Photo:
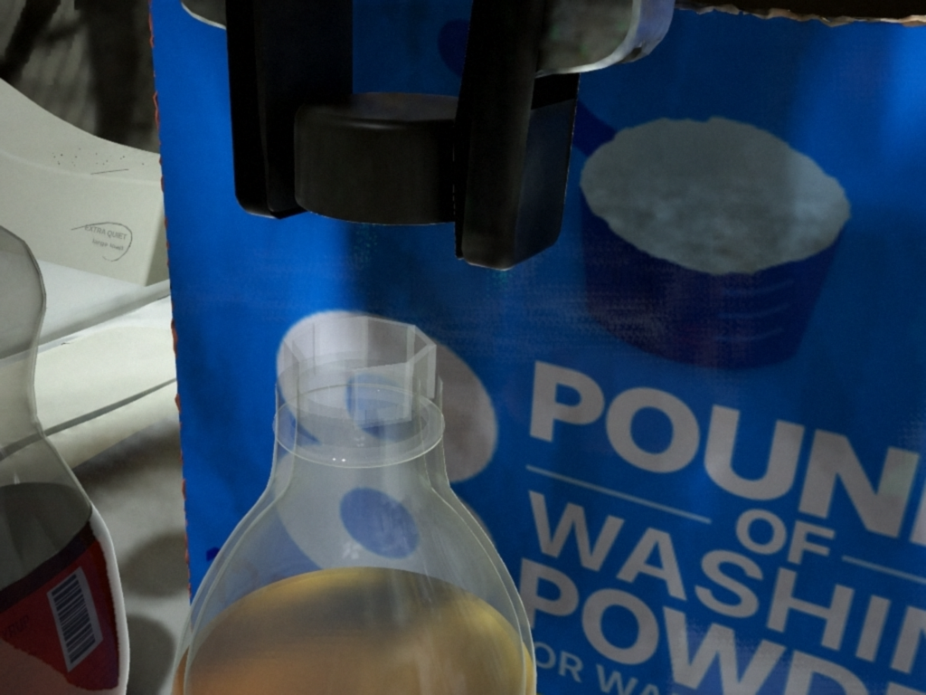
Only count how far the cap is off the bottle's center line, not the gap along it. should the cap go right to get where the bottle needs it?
no
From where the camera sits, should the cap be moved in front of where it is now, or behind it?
behind
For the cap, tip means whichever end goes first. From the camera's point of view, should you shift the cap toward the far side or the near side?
The far side
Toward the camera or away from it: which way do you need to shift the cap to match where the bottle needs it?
Away
